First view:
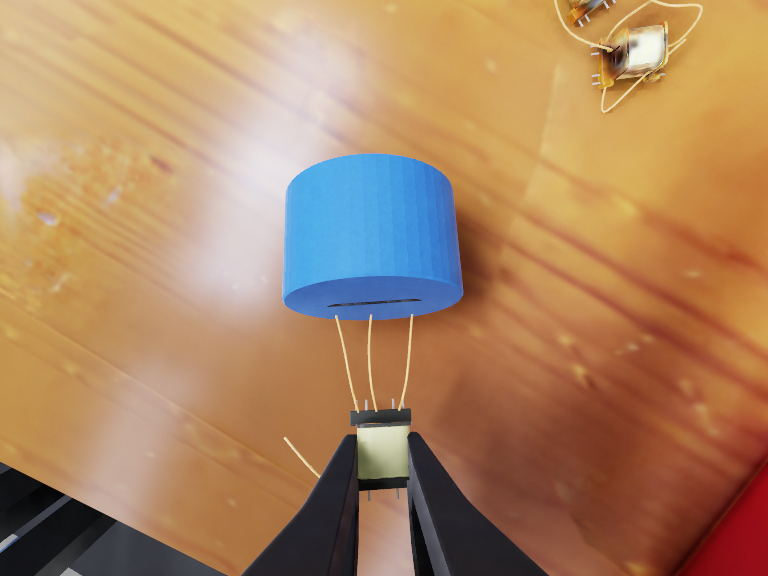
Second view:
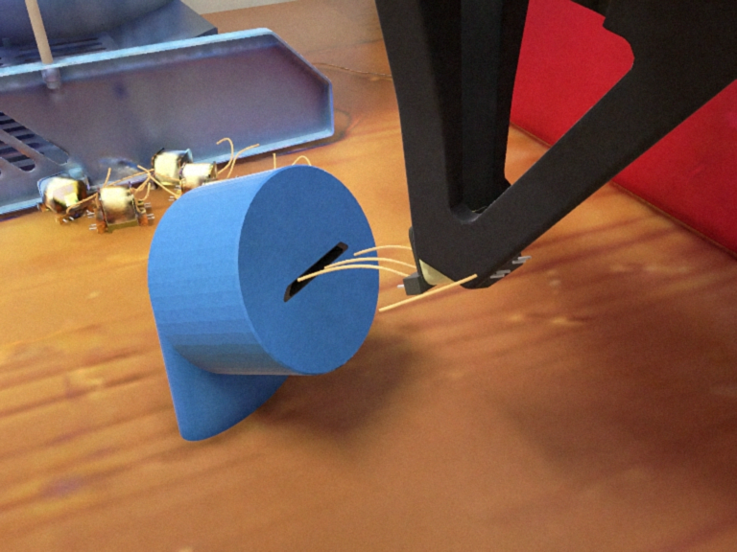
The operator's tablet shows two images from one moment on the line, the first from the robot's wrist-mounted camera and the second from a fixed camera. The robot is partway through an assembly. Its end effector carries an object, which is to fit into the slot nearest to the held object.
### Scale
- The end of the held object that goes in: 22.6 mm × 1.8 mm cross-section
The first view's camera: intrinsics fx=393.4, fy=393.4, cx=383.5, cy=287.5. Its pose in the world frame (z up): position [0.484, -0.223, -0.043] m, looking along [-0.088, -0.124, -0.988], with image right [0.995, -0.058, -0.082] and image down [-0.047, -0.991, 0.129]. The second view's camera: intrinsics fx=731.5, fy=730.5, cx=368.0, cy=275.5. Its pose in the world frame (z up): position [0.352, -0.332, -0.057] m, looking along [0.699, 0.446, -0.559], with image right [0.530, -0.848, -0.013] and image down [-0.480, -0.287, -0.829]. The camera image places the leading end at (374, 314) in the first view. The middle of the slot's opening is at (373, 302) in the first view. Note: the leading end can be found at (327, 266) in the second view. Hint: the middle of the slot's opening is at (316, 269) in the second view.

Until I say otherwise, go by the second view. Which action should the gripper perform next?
Turn the object 13° counterclockwise, as seen from its rear end. Then slide it straight in.
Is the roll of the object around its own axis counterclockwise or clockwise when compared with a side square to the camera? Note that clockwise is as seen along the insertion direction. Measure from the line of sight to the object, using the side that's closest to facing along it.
counterclockwise
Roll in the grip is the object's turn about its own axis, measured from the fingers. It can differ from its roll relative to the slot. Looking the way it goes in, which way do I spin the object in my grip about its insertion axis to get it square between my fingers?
Counterclockwise
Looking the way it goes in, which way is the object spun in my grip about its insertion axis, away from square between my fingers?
Clockwise
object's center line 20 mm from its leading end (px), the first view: (377, 386)
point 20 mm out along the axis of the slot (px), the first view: (376, 372)
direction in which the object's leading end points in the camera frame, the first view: [-0.05, -0.95, 0.30]
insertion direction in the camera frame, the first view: [-0.04, -0.96, 0.28]
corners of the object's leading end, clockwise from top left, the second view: (298, 277), (353, 252), (354, 256), (299, 281)
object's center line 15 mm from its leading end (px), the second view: (376, 259)
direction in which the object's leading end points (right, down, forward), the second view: [-0.78, 0.10, 0.62]
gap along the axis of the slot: 3.6 mm
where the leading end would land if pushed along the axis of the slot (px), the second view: (316, 267)
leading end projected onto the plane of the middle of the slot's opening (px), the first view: (374, 302)
